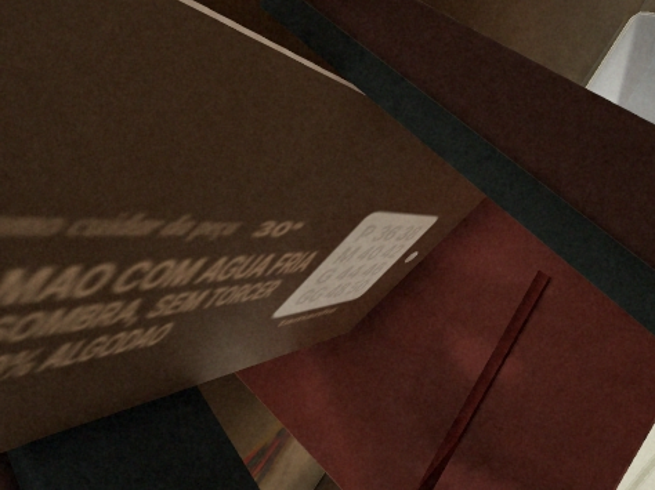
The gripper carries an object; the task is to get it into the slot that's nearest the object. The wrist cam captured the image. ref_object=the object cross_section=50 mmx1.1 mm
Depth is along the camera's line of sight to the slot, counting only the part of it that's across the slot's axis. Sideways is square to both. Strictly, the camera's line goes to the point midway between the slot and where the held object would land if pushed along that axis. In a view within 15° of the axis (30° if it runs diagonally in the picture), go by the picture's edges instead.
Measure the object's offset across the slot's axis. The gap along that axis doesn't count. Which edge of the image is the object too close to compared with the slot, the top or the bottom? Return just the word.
top
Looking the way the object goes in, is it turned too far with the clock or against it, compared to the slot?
With it
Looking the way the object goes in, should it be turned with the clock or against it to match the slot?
Against it
